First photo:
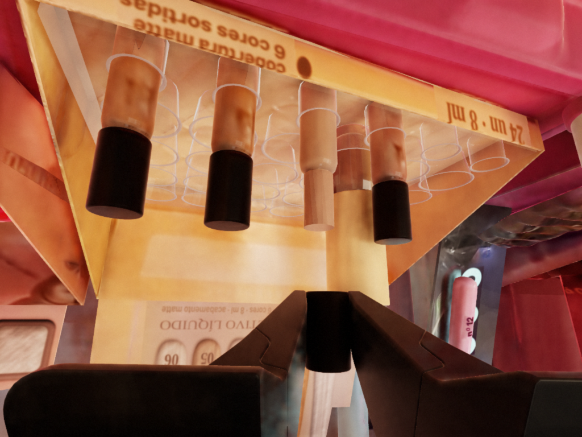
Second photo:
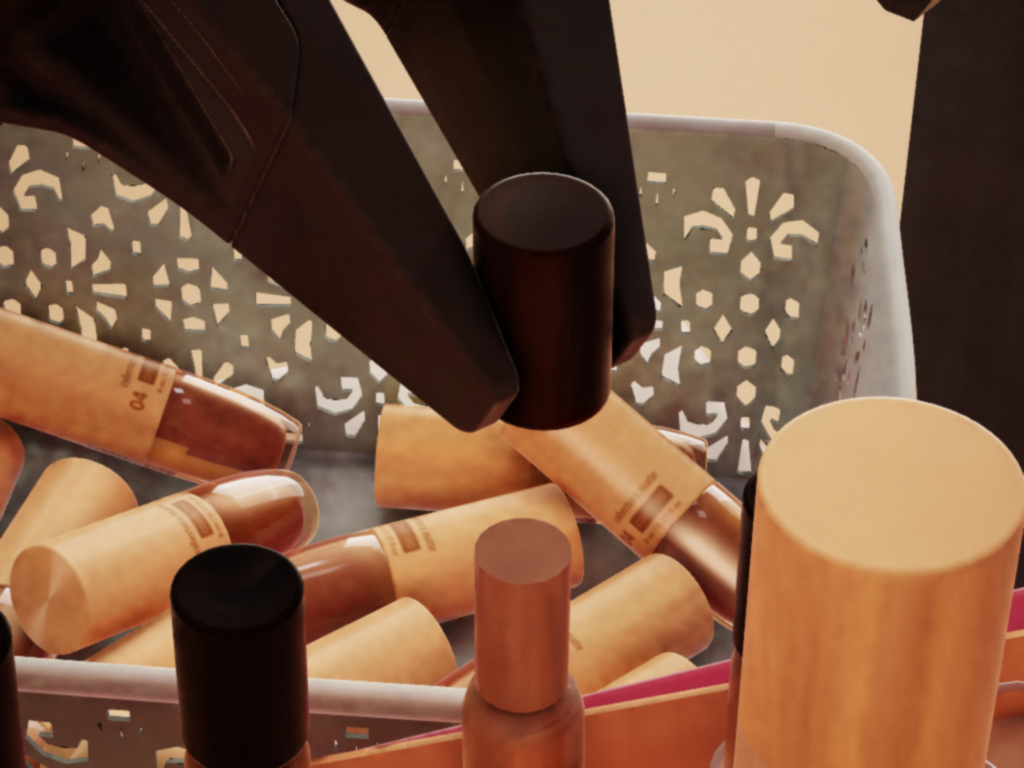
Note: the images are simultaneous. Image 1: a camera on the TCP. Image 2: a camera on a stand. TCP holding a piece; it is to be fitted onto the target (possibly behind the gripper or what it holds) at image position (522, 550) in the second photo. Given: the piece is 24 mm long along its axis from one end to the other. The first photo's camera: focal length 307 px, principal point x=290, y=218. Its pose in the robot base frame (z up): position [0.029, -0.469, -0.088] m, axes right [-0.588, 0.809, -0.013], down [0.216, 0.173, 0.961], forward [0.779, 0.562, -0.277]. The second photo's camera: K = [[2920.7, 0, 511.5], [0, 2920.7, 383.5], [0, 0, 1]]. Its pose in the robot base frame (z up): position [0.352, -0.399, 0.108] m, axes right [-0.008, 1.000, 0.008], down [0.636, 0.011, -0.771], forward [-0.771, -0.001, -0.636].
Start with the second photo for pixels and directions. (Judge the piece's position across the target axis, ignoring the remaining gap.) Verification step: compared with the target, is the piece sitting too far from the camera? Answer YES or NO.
YES
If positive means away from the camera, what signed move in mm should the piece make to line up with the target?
-2 mm
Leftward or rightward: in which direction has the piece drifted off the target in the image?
Rightward
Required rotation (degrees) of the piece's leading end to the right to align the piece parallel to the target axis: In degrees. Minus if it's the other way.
0
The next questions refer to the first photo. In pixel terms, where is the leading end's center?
x=326, y=291
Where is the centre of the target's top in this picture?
x=318, y=227
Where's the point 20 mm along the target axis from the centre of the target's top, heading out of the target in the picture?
x=319, y=284
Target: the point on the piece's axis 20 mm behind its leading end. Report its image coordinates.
x=328, y=355
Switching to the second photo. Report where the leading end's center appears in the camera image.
x=542, y=389
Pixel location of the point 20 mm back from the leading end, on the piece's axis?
x=546, y=241
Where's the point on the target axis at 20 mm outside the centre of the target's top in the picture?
x=524, y=414
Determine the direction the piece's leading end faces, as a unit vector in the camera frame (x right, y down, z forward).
[-0.01, 0.77, 0.64]
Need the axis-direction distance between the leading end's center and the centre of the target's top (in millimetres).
22 mm
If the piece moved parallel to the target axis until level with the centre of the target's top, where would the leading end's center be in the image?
x=539, y=541
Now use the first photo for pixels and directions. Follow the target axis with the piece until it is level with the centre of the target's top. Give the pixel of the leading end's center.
x=325, y=227
